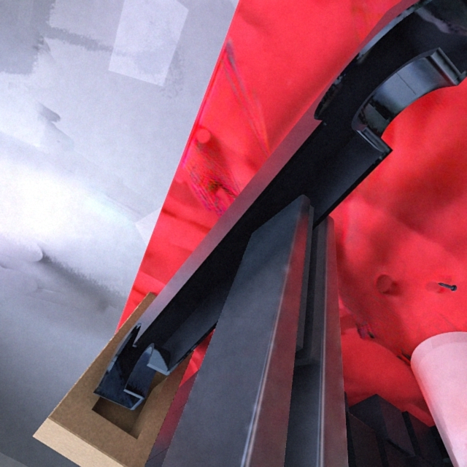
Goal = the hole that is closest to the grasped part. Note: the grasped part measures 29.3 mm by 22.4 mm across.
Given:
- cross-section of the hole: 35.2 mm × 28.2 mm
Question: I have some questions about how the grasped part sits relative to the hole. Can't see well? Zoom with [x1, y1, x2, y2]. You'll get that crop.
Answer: [0, 180, 270, 450]
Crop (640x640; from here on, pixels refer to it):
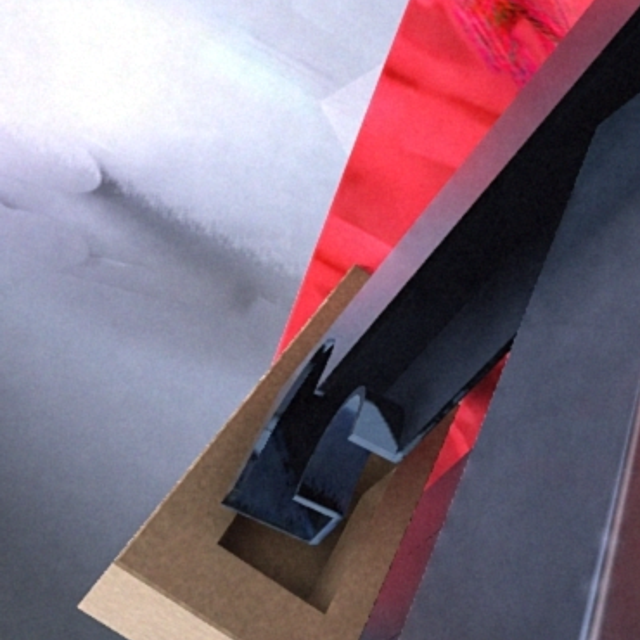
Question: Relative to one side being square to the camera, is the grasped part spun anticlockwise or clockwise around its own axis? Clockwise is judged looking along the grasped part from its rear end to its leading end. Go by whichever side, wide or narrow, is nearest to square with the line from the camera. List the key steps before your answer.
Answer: Across its leading end, its midline runs from [252, 441] to [338, 482]
Square to the camera, that would run from [261, 429] to [331, 495]
So it's rolled about 18° anticlockwise
So: anticlockwise
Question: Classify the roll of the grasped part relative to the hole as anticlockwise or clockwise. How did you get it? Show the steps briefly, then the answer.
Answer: Across its leading end, its midline runs from [252, 441] to [338, 482]
Matched to the hole, that would run from [256, 435] to [335, 488]
So it's rolled about 8° anticlockwise
So: anticlockwise
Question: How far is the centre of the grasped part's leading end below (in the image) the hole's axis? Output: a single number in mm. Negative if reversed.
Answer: -3.7
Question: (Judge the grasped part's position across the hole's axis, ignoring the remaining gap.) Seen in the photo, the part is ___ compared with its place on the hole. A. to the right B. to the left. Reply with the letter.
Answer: B
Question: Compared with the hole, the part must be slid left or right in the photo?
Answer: Right
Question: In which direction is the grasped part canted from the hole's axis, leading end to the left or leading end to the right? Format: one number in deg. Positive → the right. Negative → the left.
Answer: -1
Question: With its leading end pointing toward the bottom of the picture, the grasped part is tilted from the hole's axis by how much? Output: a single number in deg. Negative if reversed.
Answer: +8
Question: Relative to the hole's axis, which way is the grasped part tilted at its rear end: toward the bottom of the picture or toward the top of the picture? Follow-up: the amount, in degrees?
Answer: up, 8°
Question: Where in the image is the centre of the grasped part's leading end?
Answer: [296, 462]
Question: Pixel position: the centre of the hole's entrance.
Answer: [317, 500]
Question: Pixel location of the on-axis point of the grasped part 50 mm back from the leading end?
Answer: [408, 335]
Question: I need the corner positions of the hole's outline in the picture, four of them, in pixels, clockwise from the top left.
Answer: [311, 405], [397, 466], [325, 615], [216, 543]
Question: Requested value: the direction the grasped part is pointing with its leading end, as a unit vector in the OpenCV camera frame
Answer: [-0.61, 0.71, 0.35]
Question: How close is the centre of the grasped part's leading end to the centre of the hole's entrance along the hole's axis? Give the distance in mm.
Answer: 6.5 mm
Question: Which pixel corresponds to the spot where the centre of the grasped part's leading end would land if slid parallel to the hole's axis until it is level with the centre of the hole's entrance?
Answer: [285, 473]
